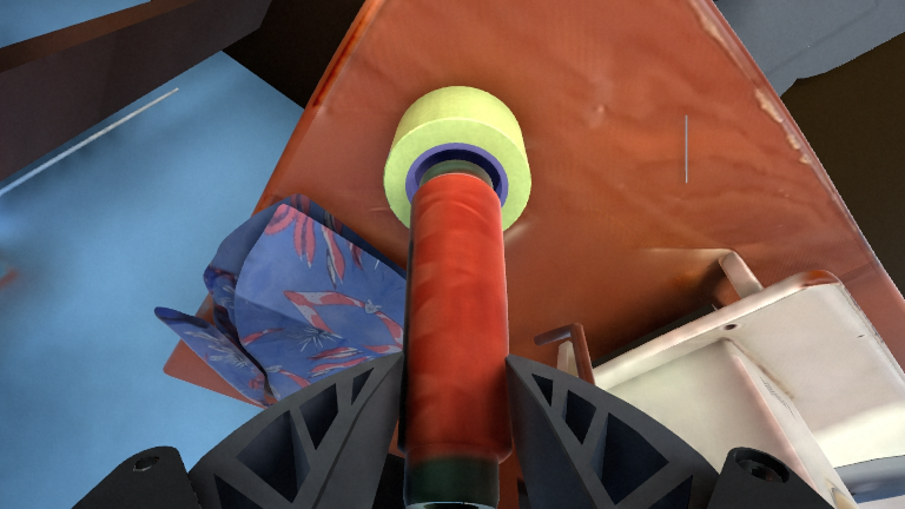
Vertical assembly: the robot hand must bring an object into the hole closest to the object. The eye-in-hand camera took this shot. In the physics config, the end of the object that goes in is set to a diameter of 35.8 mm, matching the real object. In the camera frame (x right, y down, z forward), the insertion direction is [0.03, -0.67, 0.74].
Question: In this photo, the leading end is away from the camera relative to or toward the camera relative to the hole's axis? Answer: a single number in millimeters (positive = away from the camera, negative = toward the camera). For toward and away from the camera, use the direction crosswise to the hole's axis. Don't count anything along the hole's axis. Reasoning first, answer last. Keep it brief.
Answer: Leading end at (456, 190), hole at (456, 189)
Gap along the axis ≈ 4.0 mm
Pushed straight in, it lands at (456, 185)
Its miss has a component of 4.4 px toward the camera
Scale that way ≈ 1.96 px/mm
Offset = 4.4 / 1.96 = 2.2 mm
Answer: -2.2

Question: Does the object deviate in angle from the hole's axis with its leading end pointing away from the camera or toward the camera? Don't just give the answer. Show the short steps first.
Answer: If it were straight, the object would be seen about 33° from end-on
It's seen about 40° from end-on
Its back end leans 40 - 33 = 7° away from the camera, so its leading end points toward the camera
Answer: Toward

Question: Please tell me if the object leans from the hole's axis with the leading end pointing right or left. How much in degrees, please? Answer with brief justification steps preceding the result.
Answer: Leading end at (456, 190)
50 mm back along its center line: (453, 284)
If it were straight, that would be at (452, 272)
The difference has a component of 2.5 px right
At about 2.94 px/mm, that's 2.5 / 2.94 = 0.9 mm
Its back end leans asin(0.9 / 50) = 1° that way, so its leading end points left
Answer: 1° left
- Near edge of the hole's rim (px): (458, 148)
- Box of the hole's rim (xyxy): [411, 149, 501, 224]
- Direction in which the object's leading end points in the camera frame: [0.02, -0.76, 0.65]
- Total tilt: 7°
